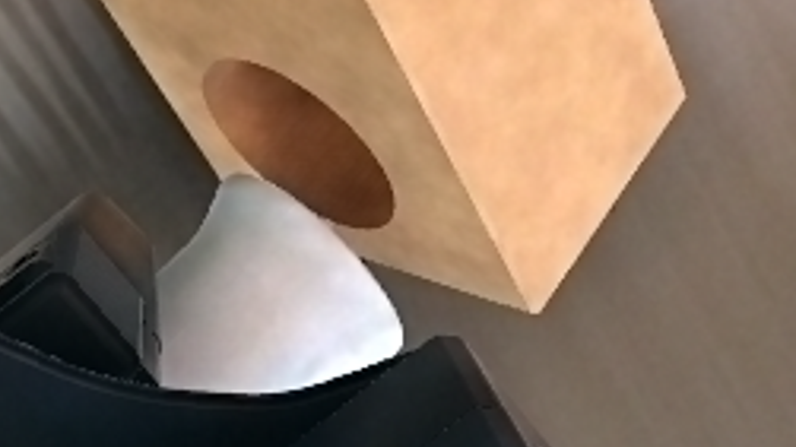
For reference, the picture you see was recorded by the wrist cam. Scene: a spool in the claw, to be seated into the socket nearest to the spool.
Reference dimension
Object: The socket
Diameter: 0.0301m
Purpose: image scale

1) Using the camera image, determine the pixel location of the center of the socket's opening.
[295, 146]

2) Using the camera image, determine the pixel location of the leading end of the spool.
[312, 260]

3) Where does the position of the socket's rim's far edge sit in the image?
[269, 182]

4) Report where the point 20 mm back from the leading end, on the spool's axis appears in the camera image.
[196, 377]

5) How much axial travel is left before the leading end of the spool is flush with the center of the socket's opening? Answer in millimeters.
10.3 mm

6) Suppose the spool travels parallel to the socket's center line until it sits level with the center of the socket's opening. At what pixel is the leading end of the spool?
[360, 200]

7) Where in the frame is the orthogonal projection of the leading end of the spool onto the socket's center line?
[246, 205]

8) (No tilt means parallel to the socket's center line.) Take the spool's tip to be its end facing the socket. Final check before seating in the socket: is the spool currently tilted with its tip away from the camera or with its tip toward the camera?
It is tilted with its tip 4.4° toward the camera.

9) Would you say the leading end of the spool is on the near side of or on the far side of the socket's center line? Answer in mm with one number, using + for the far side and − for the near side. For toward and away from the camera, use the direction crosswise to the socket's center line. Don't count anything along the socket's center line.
0.2

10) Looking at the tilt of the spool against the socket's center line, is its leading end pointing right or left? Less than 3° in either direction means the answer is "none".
right

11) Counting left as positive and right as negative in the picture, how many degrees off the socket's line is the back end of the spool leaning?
5.9°
